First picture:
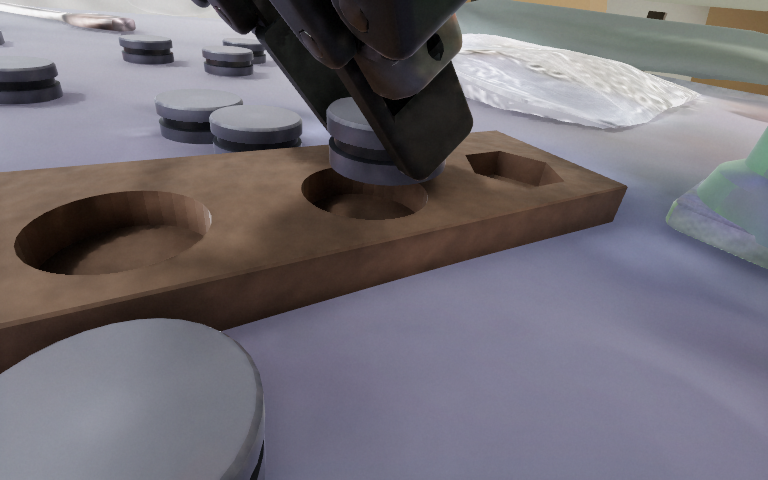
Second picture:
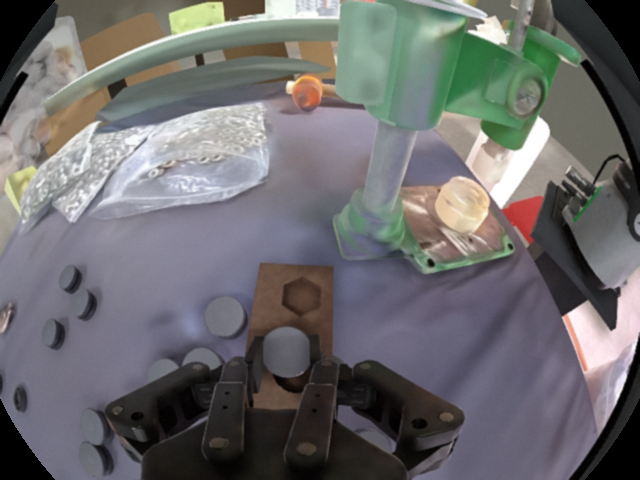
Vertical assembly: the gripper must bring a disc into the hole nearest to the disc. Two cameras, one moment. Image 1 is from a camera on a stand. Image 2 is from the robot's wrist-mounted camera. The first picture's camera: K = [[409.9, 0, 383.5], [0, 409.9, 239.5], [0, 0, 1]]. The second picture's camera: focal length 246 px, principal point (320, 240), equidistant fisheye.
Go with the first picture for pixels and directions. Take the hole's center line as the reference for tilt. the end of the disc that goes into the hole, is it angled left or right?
right
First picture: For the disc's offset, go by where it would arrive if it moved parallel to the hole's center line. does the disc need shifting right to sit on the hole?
no
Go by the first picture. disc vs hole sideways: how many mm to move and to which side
5.4 mm, left
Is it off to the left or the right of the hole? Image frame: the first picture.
right
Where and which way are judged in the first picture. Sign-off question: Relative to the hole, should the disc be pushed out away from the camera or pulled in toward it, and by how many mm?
In toward the camera, 10.1 mm
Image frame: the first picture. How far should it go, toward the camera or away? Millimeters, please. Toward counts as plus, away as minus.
+10.1 mm
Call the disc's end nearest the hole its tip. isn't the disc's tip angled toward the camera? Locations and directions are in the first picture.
no
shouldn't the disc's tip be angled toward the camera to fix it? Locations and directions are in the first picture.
yes
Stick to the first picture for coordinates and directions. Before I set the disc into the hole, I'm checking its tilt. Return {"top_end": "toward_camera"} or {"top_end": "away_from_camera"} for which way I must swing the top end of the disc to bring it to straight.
{"top_end": "away_from_camera"}
